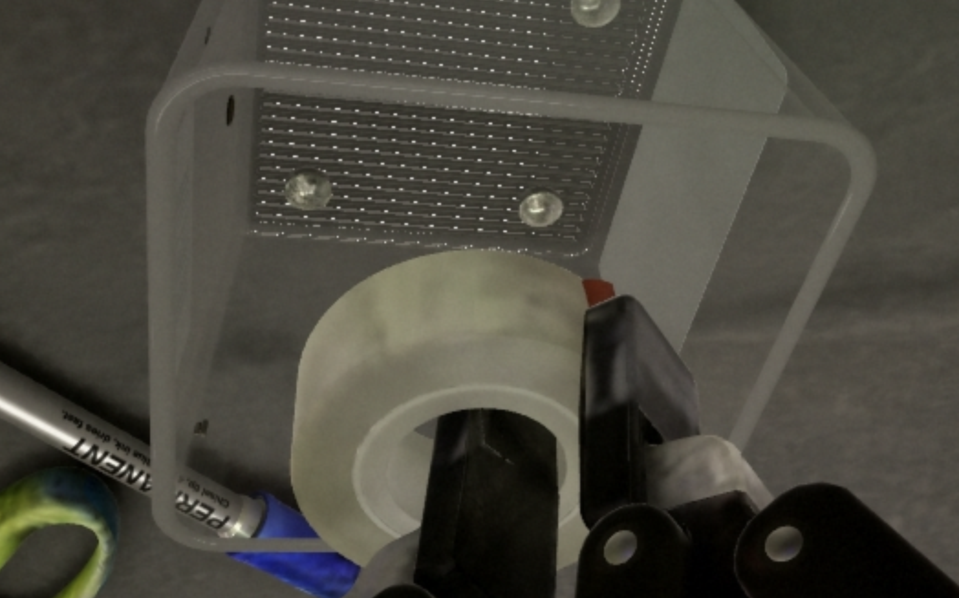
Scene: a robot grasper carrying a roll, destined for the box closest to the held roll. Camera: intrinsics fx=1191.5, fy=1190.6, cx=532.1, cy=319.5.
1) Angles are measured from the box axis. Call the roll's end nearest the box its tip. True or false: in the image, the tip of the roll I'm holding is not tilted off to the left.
True

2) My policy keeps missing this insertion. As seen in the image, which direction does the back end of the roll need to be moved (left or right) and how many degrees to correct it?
Right, 2.5 degrees

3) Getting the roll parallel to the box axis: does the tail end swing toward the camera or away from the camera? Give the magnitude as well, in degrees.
away, 5.2 deg

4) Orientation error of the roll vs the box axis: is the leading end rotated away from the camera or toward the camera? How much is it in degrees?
away, 5.2 deg

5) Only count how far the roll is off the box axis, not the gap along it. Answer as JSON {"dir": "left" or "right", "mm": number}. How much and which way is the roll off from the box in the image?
{"dir": "left", "mm": 1.9}

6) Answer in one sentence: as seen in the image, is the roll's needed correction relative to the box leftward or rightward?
Its needed correction is rightward.
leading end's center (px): (475, 380)
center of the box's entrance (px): (485, 365)
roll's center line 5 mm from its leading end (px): (477, 402)
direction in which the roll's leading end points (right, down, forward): [-0.09, -0.63, 0.77]
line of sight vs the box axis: 46.8 deg
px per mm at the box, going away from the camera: 4.3
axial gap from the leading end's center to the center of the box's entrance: 2.9 mm
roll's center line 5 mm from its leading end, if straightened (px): (478, 404)
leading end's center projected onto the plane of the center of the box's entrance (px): (473, 367)
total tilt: 5.8 deg
